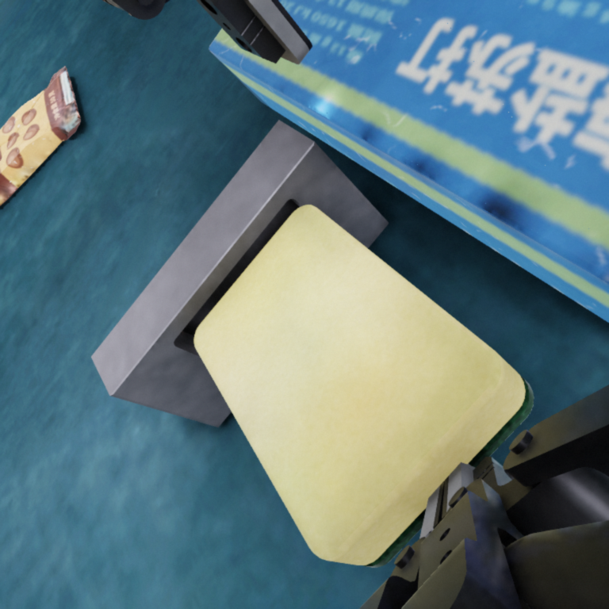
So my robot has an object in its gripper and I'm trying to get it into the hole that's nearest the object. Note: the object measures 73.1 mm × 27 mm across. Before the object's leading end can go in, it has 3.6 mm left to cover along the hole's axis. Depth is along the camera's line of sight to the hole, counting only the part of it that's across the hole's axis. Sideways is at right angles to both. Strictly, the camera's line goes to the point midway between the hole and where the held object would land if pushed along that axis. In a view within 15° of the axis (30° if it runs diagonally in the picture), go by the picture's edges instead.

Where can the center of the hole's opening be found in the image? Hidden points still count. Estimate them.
[253, 286]
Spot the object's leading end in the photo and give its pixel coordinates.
[265, 282]
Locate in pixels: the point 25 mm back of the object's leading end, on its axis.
[293, 314]
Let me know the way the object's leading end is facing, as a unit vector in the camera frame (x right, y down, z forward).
[-0.47, -0.52, 0.72]
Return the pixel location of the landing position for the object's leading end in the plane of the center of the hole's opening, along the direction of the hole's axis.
[261, 278]
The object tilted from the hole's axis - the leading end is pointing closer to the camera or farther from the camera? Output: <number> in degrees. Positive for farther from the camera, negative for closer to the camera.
5
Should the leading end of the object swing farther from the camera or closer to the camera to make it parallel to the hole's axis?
closer
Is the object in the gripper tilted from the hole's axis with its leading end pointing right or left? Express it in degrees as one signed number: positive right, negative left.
2
